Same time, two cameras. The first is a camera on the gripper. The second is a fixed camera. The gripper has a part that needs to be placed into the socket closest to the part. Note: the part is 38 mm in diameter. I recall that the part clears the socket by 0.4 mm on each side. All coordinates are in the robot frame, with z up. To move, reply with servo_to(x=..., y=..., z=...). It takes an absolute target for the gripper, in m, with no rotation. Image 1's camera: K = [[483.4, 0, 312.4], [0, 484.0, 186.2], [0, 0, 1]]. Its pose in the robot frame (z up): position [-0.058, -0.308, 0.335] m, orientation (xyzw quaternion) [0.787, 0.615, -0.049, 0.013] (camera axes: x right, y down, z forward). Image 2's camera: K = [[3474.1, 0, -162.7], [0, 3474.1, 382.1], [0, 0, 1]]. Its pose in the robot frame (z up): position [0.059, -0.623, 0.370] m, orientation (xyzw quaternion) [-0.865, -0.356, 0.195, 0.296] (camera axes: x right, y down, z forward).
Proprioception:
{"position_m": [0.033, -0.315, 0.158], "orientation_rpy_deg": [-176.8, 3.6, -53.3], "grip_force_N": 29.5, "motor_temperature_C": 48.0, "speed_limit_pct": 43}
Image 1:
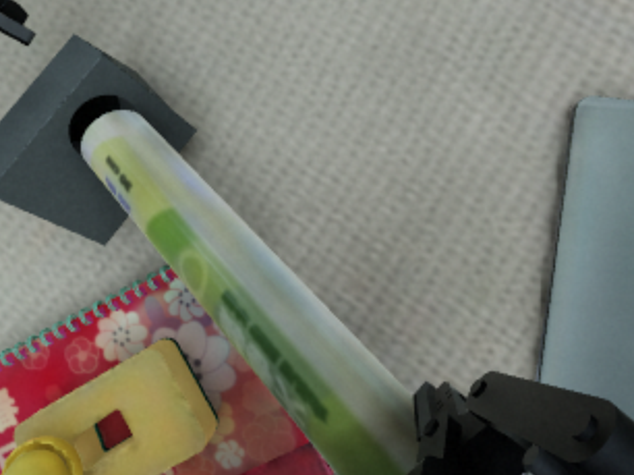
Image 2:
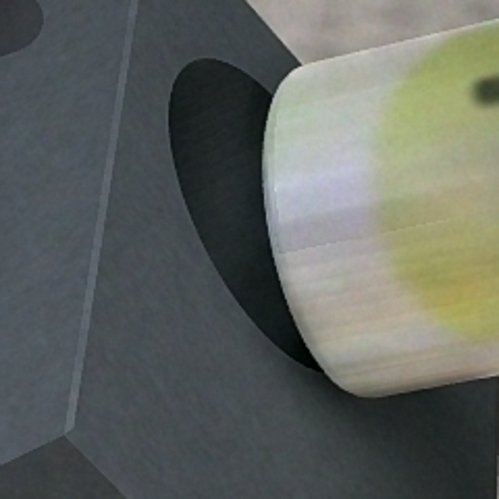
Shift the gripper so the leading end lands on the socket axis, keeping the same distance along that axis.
servo_to(x=0.030, y=-0.315, z=0.162)
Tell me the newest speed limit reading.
43%
